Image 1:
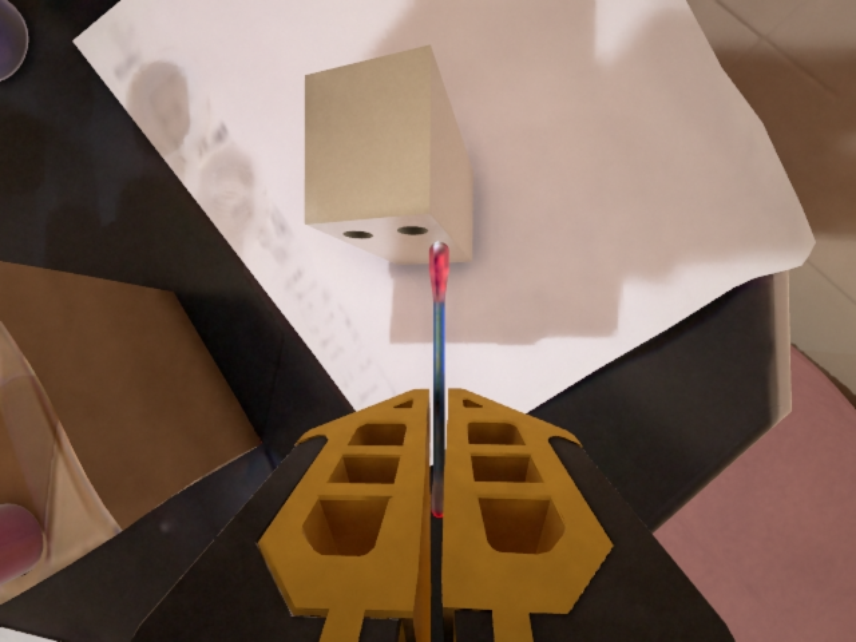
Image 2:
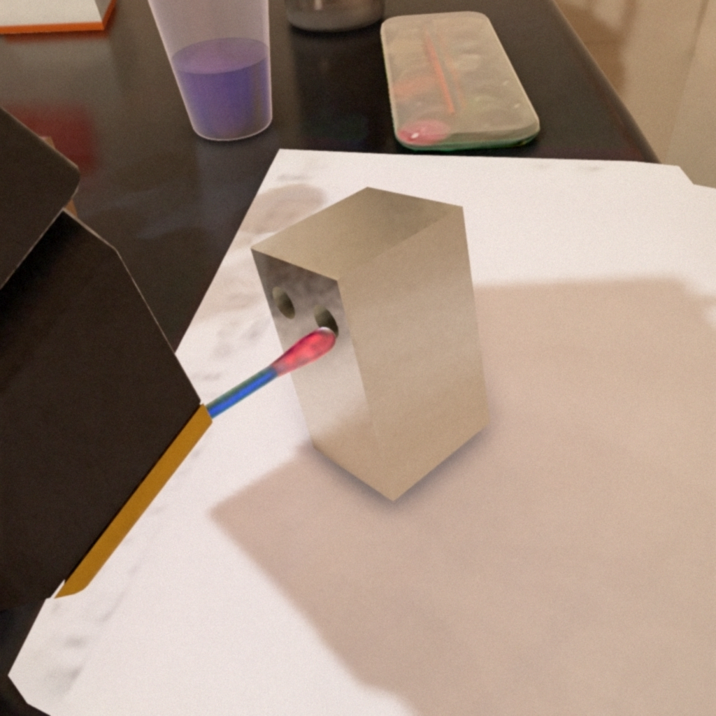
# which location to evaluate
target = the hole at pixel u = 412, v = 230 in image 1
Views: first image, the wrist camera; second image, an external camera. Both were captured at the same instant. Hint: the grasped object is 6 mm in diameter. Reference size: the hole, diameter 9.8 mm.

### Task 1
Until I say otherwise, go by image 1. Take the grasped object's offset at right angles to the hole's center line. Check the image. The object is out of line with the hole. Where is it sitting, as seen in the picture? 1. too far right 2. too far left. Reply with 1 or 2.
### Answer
1
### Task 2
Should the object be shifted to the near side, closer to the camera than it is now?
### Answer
No
